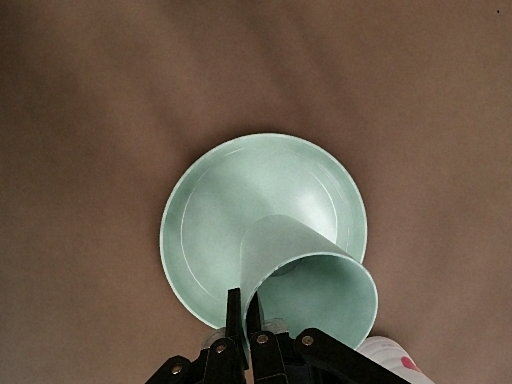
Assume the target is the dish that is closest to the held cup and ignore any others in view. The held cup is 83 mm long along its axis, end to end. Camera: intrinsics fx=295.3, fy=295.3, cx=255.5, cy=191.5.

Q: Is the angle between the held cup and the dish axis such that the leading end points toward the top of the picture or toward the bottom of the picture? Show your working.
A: Leading end at (275, 247)
50 mm back along its center line: (294, 281)
If it were straight, that would be at (292, 272)
The difference has a component of 9.9 px toward the bottom of the picture
At about 1.53 px/mm, that's 9.9 / 1.53 = 6.5 mm
Its rear end leans asin(6.5 / 50) = 7° that way, so its leading end points toward the top of the picture
Answer: Up
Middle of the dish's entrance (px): (269, 240)
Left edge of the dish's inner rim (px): (163, 245)
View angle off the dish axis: 20 deg
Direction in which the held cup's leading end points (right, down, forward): [-0.18, -0.26, 0.95]
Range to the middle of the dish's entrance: 25.7 cm
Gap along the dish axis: 21.3 mm
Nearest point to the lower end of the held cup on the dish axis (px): (274, 248)
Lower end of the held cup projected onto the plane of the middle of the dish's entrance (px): (269, 239)
